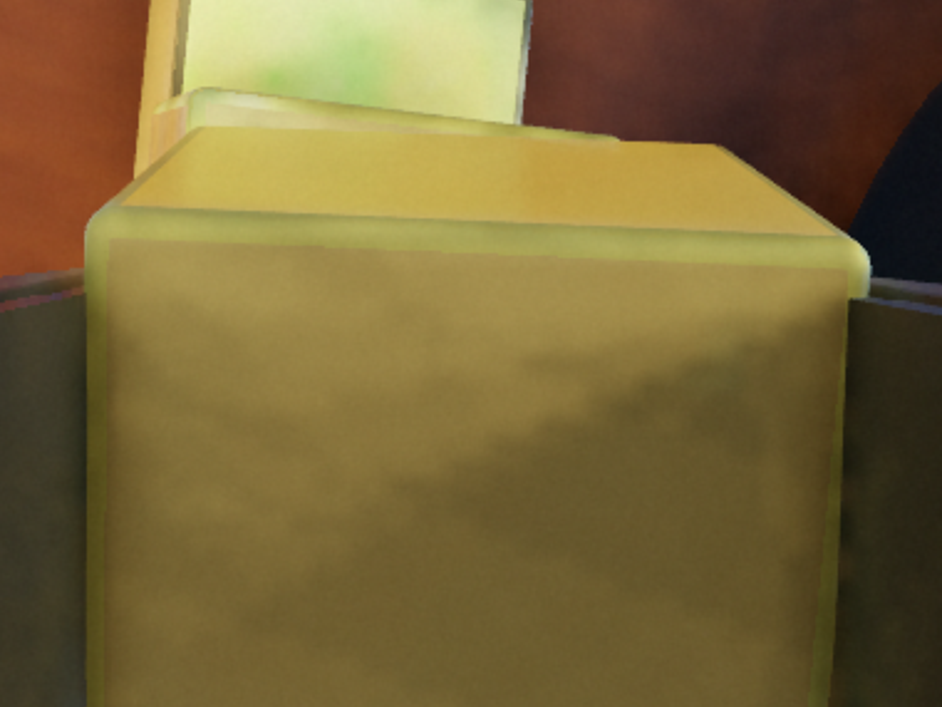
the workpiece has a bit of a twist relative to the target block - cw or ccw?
ccw
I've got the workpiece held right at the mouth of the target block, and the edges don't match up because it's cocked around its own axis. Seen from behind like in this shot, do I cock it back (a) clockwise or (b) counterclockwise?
a
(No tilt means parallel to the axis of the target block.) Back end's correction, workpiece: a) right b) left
a
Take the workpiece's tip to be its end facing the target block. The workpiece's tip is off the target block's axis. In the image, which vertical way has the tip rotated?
Up
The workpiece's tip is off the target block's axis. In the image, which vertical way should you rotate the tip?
Down
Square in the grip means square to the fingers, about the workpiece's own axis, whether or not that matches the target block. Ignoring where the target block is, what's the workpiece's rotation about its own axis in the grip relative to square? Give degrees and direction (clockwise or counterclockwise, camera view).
2.3° clockwise
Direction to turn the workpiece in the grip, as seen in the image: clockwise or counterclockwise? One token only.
counterclockwise
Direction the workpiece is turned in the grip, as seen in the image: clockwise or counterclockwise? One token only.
clockwise
